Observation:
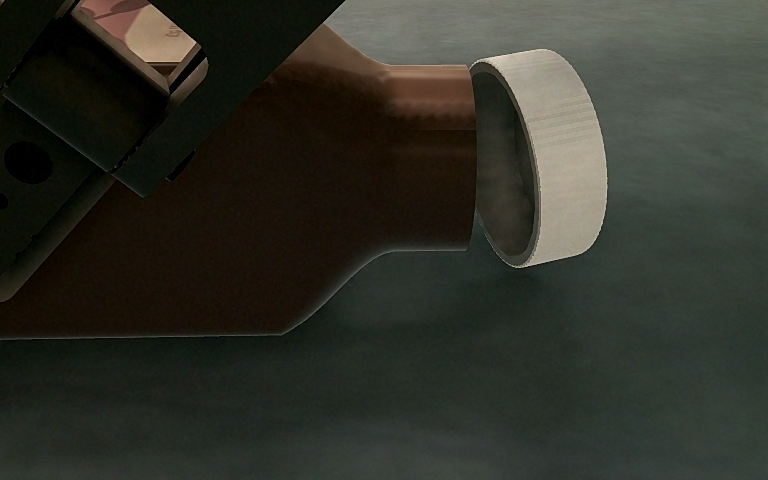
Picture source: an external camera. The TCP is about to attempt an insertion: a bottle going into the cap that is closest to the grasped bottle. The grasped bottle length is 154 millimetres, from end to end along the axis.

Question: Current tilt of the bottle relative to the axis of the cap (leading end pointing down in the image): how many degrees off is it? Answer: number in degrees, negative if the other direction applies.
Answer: 11
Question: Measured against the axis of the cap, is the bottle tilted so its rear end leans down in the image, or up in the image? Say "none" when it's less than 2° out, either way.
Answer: up
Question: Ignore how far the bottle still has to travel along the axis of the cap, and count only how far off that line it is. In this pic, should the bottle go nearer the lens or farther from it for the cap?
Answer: Farther
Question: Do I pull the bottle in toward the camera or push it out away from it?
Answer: Push it out away from the camera, 2 mm.
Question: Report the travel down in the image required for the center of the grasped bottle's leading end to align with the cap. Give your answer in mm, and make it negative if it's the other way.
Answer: 2
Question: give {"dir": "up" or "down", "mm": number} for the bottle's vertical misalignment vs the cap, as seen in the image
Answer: {"dir": "up", "mm": 2}
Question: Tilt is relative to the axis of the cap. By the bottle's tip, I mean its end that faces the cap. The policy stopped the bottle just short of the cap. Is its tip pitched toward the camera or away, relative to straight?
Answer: Its tip is pitched toward the camera.
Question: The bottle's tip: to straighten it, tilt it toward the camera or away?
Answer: Away, by 10°.
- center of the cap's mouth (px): (495, 165)
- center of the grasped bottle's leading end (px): (463, 158)
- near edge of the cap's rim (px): (530, 159)
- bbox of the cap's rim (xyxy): [462, 71, 535, 257]
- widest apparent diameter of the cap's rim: 190 px
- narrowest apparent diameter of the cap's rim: 64 px
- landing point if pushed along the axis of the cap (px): (496, 152)
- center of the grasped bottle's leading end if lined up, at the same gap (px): (463, 171)
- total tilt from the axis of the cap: 15°
